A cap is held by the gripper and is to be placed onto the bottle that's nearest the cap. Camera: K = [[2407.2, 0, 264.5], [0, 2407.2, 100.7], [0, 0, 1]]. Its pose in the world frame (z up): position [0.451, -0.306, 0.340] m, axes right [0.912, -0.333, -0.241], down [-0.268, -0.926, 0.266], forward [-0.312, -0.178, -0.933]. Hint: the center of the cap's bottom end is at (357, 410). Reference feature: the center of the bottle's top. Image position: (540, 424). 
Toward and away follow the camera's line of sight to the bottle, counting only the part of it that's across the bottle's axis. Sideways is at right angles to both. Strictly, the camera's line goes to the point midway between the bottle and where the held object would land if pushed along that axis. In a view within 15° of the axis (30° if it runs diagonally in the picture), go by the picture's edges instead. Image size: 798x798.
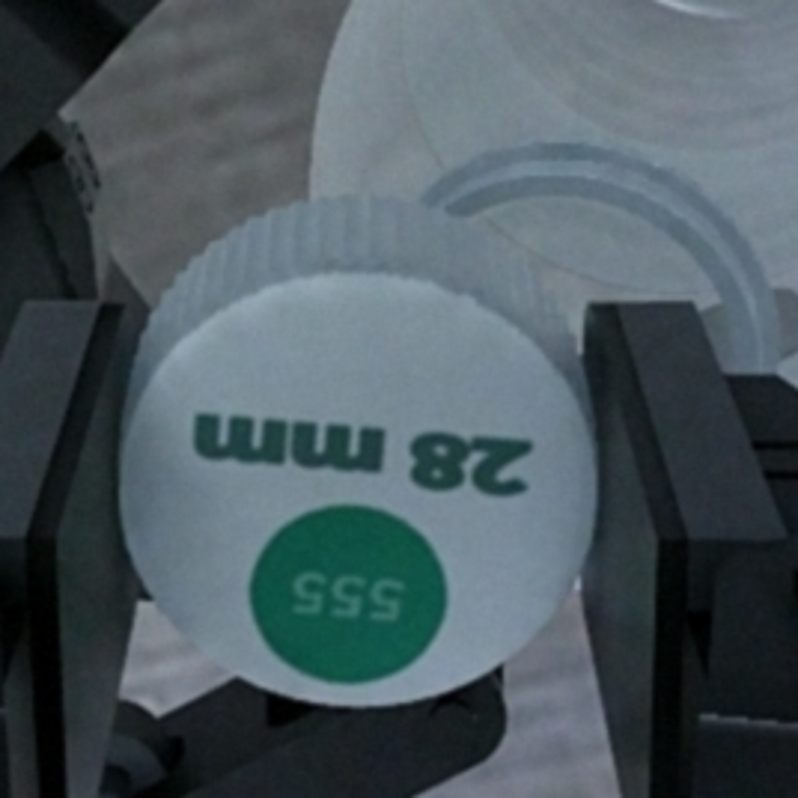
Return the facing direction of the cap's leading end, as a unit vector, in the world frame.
[-0.20, 0.06, -0.98]

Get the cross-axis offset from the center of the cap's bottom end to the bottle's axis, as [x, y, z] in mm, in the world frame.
[8.7, -8.1, 0.0]

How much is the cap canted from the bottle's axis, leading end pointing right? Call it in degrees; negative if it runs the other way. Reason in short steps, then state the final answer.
Leading end at (357, 410)
10 mm back along its center line: (358, 471)
If it were straight, that would be at (325, 471)
The difference has a component of 30.2 px right
At about 15.85 px/mm, that's 30.2 / 15.85 = 1.9 mm
Its back end leans asin(1.9 / 10) = 11° that way, so its leading end points left
Answer: -11

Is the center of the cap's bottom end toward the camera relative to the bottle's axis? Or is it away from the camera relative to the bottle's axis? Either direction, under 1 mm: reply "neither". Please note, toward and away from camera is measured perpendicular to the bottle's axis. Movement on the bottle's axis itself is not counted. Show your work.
Leading end at (357, 410), bottle at (540, 424)
Gap along the axis ≈ 11.3 mm
Pushed straight on, it lands at (390, 349)
Its miss has a component of 7.0 px toward the camera
Scale that way ≈ 12.81 px/mm
Offset = 7.0 / 12.81 = 0.5 mm
Answer: neither

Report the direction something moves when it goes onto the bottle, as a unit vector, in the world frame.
[0.00, 0.00, -1.00]

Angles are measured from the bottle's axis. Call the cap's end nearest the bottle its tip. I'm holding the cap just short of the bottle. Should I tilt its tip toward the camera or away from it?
Toward the camera.

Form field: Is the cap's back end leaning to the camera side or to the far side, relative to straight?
The back end leans 5° to the camera side.

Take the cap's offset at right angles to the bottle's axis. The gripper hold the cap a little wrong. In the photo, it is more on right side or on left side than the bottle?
Left side

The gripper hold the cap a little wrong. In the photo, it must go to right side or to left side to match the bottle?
Right side

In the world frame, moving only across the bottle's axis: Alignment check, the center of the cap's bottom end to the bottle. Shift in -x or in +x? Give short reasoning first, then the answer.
Move right ≈ 11.9 mm, along [0.76, -0.65, 0.00]
Move away from the camera ≈ 0.5 mm, along [-0.65, -0.76, 0.00]
x: 11.9 × 0.76 + 0.5 × -0.65 = 8.7 mm
Answer: +x

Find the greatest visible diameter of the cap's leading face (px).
460 px

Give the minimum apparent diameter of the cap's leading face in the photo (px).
425 px

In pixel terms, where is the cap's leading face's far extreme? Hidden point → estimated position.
(279, 606)

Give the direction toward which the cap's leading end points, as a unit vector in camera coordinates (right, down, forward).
[0.03, -0.26, 0.96]

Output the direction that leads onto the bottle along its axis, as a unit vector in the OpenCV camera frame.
[0.24, -0.27, 0.93]

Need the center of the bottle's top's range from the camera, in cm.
17.4 cm

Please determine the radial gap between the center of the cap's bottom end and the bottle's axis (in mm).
11.9 mm
